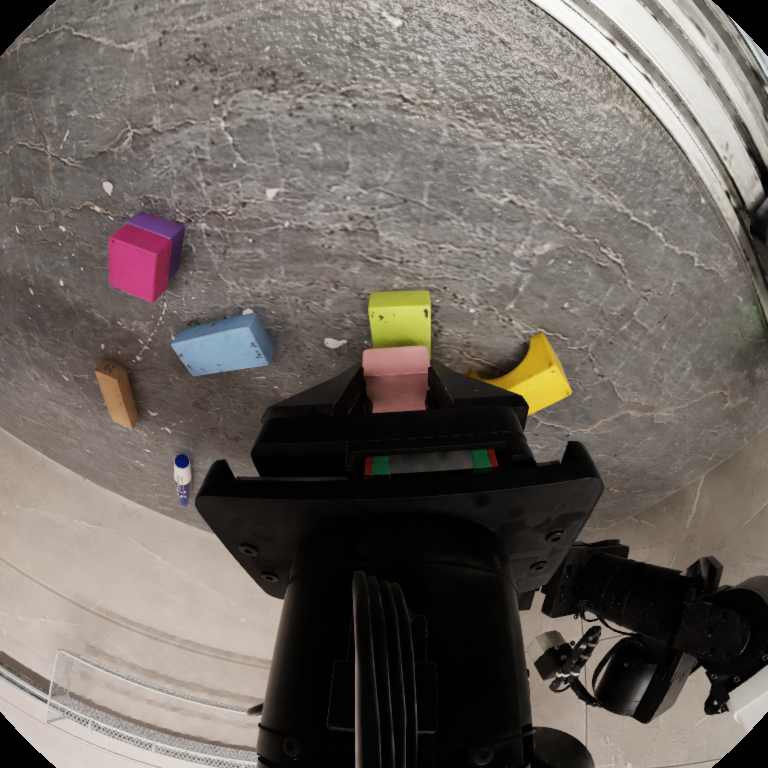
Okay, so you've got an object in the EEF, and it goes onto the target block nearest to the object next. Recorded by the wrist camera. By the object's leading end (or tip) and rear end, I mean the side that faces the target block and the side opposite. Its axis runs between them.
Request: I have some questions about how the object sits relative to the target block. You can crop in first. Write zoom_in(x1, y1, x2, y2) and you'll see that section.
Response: zoom_in(300, 280, 490, 470)
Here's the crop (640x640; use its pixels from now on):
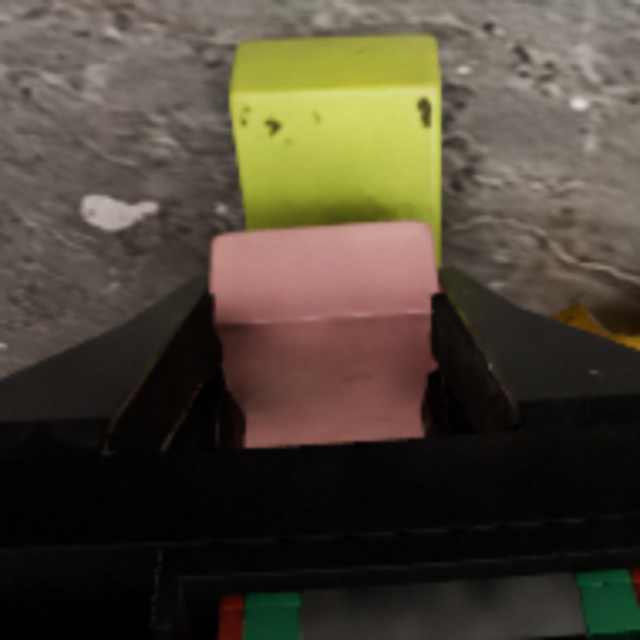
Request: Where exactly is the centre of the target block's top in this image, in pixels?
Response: (345, 252)
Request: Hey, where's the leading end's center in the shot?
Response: (333, 341)
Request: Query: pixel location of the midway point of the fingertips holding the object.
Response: (329, 316)
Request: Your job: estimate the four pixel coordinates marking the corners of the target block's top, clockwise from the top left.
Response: (225, 94), (441, 86), (441, 382), (268, 385)
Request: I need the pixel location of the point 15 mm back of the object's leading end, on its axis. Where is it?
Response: (337, 427)
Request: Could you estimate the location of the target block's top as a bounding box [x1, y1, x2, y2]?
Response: [225, 86, 441, 385]
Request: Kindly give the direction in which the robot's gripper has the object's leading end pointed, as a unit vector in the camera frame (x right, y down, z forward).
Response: [-0.02, -0.86, 0.52]
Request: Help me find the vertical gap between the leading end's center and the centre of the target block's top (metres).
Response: 0.0106 m
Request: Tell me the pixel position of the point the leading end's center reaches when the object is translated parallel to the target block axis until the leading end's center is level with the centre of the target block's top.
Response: (334, 293)
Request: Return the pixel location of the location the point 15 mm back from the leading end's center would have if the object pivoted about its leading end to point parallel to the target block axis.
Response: (329, 415)
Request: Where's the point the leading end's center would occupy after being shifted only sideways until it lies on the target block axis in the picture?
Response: (343, 300)
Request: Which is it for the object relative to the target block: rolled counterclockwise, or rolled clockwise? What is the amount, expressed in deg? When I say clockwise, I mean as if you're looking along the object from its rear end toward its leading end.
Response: 0 degrees
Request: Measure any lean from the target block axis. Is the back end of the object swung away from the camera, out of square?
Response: Yes
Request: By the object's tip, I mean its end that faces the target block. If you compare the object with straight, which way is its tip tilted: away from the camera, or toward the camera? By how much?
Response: Toward the camera, 12 degrees
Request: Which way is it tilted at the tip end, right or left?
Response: left
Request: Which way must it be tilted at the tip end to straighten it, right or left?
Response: right
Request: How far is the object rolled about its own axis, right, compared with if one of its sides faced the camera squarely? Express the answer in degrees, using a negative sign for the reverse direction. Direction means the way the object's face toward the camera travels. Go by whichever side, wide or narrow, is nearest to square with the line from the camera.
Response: -2
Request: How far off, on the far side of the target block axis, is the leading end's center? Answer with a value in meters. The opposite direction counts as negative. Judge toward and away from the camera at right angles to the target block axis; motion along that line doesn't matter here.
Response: 0.0088
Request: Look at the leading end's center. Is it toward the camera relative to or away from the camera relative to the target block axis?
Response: Away
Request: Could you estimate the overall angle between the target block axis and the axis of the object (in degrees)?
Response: 13 degrees
